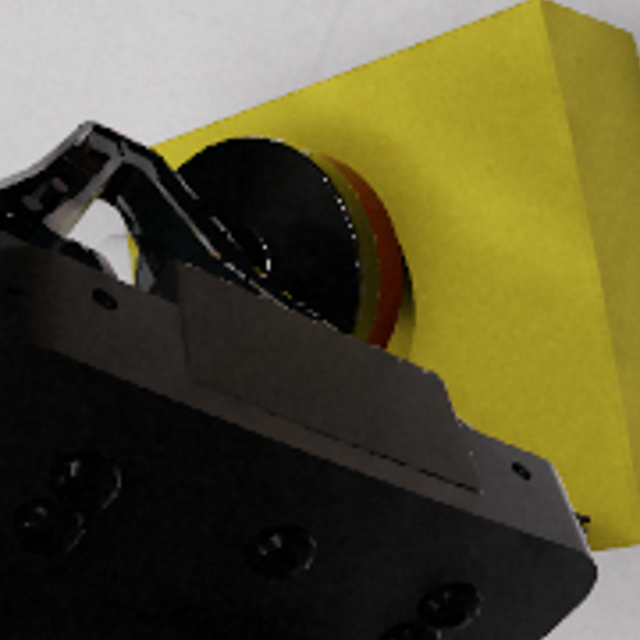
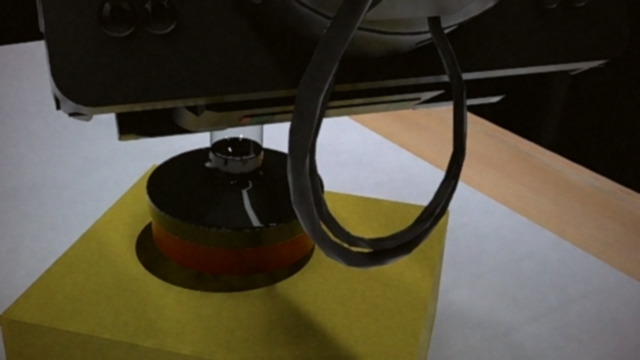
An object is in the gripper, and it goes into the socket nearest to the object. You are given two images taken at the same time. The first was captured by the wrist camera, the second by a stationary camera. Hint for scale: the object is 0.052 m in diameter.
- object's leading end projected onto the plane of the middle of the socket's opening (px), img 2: (235, 231)
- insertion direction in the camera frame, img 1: [0.71, 0.14, 0.69]
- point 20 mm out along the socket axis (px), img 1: (228, 314)
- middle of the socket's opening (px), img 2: (226, 241)
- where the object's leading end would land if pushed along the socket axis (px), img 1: (294, 280)
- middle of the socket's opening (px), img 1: (297, 313)
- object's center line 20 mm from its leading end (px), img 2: (236, 170)
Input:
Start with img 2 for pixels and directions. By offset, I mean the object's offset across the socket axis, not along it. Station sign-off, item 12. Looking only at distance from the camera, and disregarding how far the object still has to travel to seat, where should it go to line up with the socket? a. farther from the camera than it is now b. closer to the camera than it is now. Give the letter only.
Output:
b
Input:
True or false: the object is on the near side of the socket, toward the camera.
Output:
False
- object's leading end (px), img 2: (235, 229)
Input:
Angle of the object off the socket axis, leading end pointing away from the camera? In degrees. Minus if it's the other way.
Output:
1
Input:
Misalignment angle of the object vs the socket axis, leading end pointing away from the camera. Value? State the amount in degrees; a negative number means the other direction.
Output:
1
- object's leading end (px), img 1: (292, 280)
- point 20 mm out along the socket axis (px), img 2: (225, 181)
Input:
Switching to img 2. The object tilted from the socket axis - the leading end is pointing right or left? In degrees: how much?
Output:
1° left
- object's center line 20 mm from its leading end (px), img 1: (225, 279)
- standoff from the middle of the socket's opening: 1 mm
